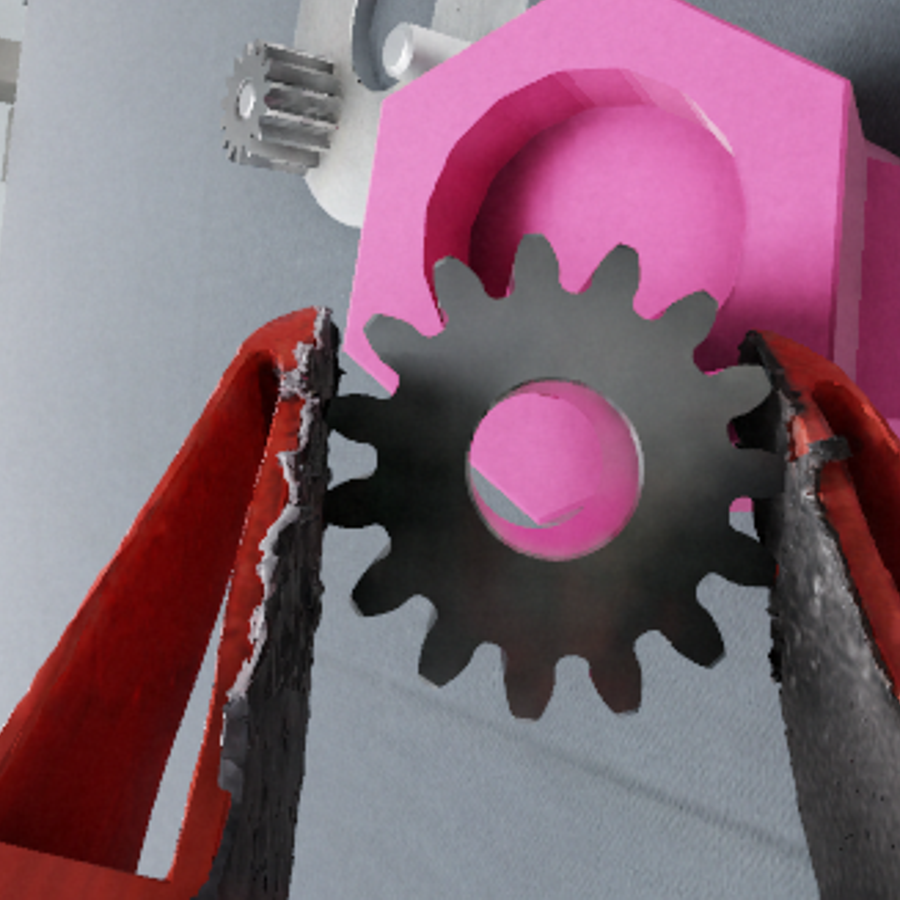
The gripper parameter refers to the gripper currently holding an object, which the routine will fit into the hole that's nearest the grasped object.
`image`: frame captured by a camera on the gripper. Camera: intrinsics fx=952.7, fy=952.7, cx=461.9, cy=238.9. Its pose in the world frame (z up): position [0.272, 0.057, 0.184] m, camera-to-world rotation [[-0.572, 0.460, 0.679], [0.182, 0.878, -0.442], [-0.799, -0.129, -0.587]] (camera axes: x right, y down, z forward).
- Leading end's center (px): [535, 459]
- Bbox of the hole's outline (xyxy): [423, 68, 747, 397]
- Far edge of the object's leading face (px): [370, 377]
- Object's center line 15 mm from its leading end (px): [545, 463]
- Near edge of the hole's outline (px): [734, 282]
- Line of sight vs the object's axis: 4°
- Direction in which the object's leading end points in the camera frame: [0.01, 0.20, 0.98]
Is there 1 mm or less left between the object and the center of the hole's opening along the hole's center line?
No
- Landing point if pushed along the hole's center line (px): [583, 463]
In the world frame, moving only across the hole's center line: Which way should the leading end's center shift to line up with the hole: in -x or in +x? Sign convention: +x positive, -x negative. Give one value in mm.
-8.2
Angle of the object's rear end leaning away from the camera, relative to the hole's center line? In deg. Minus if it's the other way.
-25
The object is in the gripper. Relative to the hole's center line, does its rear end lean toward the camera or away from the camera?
Toward
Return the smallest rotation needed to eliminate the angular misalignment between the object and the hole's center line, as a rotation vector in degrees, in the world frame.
[10, 24, 2]
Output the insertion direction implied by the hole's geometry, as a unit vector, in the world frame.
[0.44, -0.10, -0.89]
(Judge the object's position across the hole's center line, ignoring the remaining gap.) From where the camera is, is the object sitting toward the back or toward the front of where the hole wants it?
front
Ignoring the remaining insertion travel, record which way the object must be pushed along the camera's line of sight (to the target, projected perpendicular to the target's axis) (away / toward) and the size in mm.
Away, 14.0 mm
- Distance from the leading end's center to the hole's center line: 31.9 mm
